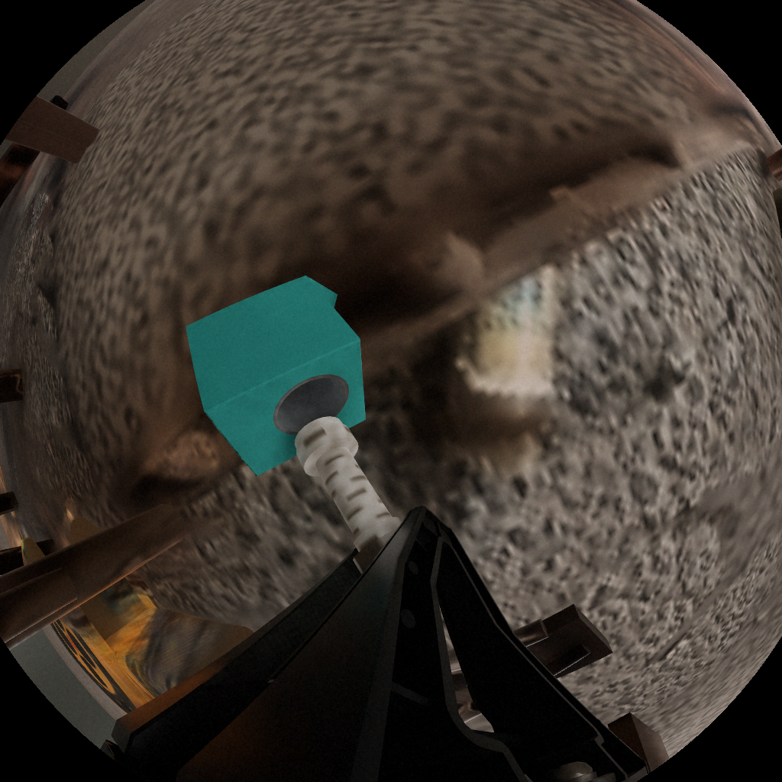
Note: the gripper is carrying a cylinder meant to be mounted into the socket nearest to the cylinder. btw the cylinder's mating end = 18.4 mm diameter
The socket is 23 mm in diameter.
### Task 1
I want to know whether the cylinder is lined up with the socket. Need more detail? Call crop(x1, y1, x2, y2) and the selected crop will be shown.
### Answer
crop(200, 340, 490, 630)
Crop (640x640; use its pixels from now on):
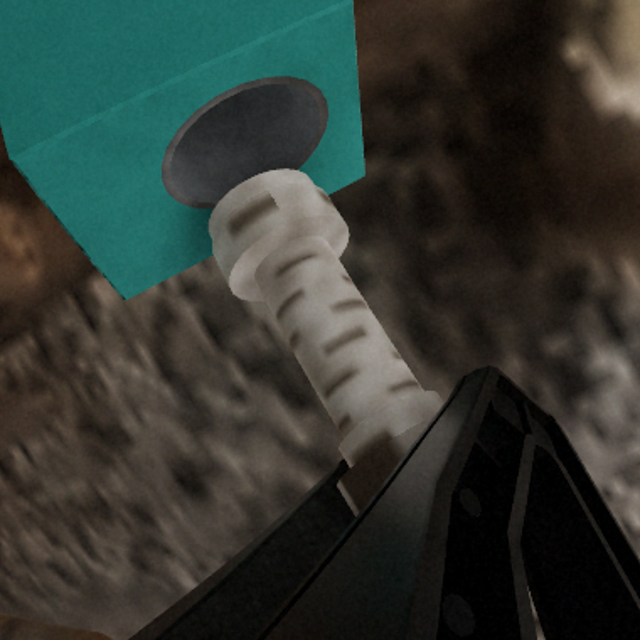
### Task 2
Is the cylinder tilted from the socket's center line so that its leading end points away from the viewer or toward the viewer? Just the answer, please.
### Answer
away
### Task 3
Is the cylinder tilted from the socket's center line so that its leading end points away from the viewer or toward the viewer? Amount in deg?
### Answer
away, 3°
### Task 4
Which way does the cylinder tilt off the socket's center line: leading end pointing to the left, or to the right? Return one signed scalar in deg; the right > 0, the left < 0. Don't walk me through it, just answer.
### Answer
1
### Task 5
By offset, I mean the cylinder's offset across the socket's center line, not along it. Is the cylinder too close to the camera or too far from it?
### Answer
Too far
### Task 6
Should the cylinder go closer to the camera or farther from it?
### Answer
Closer
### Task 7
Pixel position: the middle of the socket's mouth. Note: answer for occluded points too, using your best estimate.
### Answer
(247, 147)
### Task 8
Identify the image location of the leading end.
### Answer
(260, 207)
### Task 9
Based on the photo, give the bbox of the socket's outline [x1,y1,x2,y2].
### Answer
[170, 83, 320, 203]
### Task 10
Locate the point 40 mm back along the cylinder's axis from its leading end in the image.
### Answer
(403, 445)
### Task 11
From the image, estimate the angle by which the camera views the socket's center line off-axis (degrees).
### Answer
55°
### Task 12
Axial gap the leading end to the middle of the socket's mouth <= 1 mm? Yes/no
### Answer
no
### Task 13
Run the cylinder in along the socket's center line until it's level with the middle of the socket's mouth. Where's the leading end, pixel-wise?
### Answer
(248, 186)
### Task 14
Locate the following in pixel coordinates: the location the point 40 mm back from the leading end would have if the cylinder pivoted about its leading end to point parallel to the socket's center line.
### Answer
(410, 444)
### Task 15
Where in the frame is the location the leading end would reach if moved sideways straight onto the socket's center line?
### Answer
(261, 170)
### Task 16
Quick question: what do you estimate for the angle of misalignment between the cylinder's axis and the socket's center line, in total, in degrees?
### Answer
3°
